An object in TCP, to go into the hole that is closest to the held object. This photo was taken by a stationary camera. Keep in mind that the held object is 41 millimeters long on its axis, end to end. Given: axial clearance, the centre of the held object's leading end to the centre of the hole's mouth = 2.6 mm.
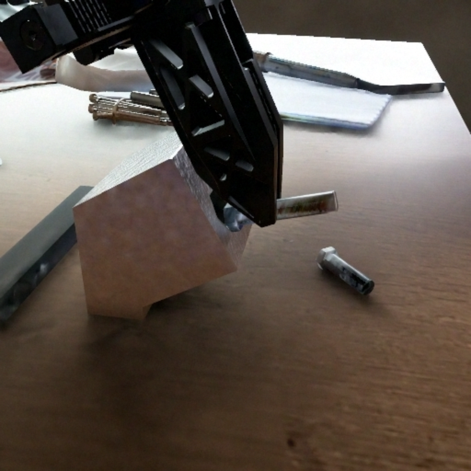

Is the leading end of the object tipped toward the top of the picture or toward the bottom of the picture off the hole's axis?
Up

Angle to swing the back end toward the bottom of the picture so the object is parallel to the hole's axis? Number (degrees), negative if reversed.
-14

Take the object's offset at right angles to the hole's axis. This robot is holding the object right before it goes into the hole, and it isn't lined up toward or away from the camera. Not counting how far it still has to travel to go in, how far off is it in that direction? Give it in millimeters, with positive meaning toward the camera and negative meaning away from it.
+3.5 mm

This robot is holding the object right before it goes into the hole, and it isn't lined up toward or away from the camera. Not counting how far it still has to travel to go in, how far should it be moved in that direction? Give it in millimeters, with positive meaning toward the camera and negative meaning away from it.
-3.5 mm
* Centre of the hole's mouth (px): x=221, y=208
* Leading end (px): x=229, y=216
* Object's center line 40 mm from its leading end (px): x=334, y=201
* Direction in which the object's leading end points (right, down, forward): [-0.92, 0.12, 0.38]
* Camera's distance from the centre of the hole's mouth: 20.1 cm
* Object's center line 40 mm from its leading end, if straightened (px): x=327, y=174
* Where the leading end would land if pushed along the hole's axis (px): x=223, y=219
